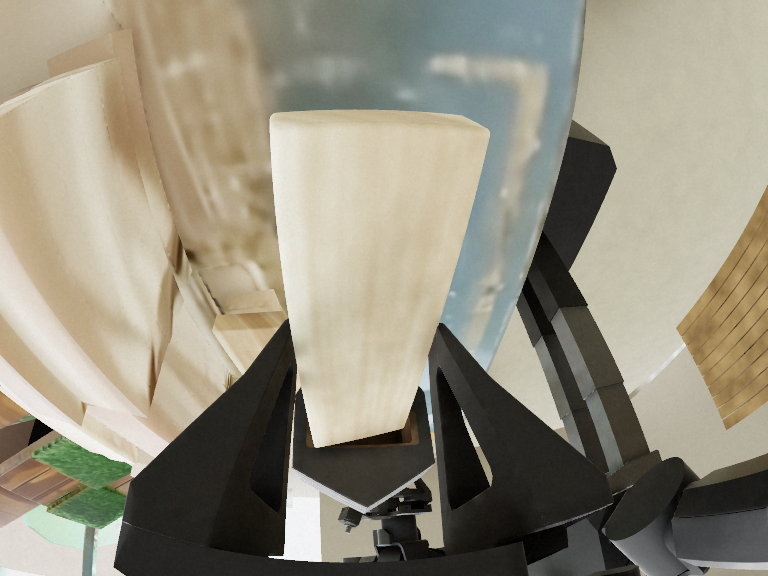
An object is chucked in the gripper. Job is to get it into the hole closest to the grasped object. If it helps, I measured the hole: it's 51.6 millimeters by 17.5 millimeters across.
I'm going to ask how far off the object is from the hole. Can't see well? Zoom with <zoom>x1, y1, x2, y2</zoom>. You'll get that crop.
<zoom>130, 90, 550, 510</zoom>
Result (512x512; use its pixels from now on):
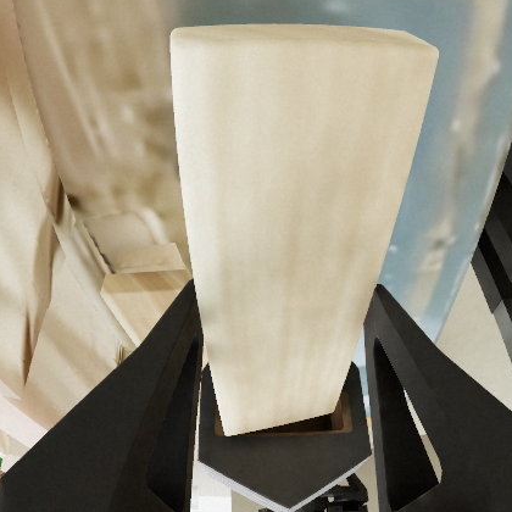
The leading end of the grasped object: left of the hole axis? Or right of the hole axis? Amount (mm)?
Left, 2.7 mm
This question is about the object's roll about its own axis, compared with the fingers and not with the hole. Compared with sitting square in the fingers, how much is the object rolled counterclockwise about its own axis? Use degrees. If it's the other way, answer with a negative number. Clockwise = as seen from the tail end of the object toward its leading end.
15
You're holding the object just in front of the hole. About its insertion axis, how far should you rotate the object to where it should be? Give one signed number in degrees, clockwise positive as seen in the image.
+13°
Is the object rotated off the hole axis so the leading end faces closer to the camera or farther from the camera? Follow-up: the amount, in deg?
Closer, 4°
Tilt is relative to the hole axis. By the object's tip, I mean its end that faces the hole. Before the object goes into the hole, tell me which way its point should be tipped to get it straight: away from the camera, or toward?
Away
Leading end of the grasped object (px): [277, 411]
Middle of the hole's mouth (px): [283, 414]
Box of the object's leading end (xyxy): [219, 386, 334, 437]
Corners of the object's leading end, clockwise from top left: [219, 408], [324, 386], [334, 412], [225, 437]
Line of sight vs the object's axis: 24°
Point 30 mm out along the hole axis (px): [286, 387]
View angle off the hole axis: 19°
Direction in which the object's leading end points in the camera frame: [-0.09, 0.74, 0.66]
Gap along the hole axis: 1.9 mm
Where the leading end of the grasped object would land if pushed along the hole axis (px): [277, 413]
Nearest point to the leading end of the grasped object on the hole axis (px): [283, 412]
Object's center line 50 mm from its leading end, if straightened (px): [281, 360]
